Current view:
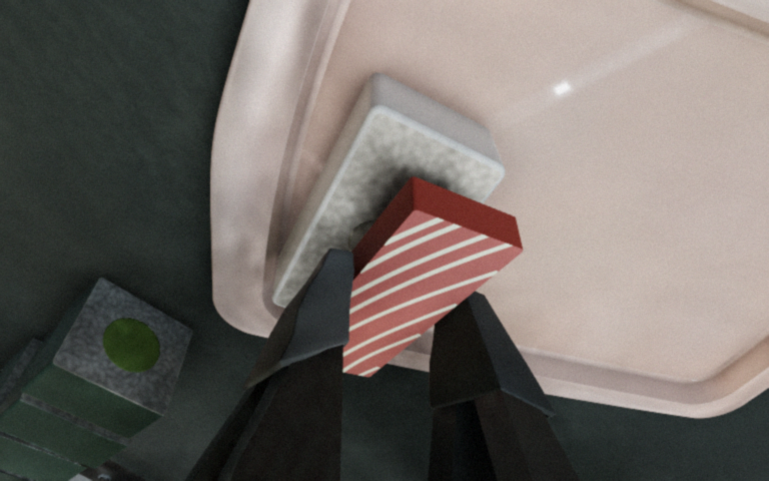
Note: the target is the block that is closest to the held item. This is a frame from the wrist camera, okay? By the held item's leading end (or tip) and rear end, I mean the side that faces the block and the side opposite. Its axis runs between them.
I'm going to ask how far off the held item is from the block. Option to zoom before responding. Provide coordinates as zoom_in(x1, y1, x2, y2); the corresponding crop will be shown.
zoom_in(130, 41, 570, 481)
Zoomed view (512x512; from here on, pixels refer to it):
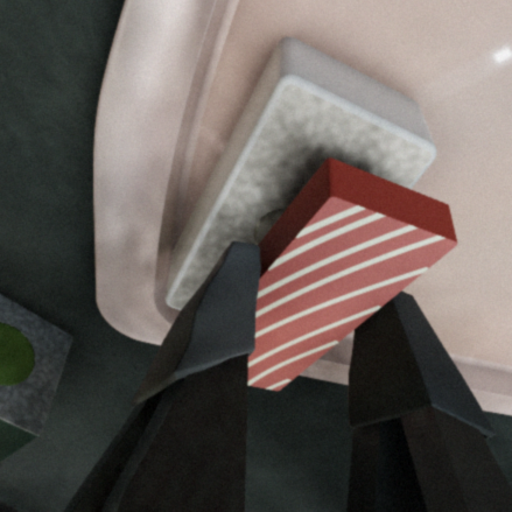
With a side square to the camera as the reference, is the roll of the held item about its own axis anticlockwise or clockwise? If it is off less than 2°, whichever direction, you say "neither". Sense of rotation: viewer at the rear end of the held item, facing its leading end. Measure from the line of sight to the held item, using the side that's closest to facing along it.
Clockwise
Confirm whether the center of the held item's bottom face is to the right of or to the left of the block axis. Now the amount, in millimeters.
Right, 2.1 mm
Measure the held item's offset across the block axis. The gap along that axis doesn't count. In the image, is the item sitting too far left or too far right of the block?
Right
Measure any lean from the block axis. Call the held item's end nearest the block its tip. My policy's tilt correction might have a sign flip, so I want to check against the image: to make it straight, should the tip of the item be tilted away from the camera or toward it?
The tip should be tilted away from the camera.
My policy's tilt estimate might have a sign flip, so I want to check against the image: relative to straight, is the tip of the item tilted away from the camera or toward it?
The tip is tilted toward the camera.
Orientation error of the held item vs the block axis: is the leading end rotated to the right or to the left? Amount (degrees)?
Right, 1°
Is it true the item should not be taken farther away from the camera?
Yes
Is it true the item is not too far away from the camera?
No
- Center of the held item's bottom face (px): (298, 280)
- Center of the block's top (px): (287, 237)
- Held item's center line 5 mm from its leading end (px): (298, 299)
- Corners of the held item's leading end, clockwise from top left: (328, 156), (453, 202), (279, 359), (182, 338)
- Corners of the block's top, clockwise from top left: (286, 78), (441, 153), (288, 349), (158, 306)
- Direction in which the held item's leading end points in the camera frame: [-0.02, -0.79, 0.61]
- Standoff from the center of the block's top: 11.5 mm
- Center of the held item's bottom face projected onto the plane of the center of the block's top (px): (296, 246)
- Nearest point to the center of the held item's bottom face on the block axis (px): (288, 270)
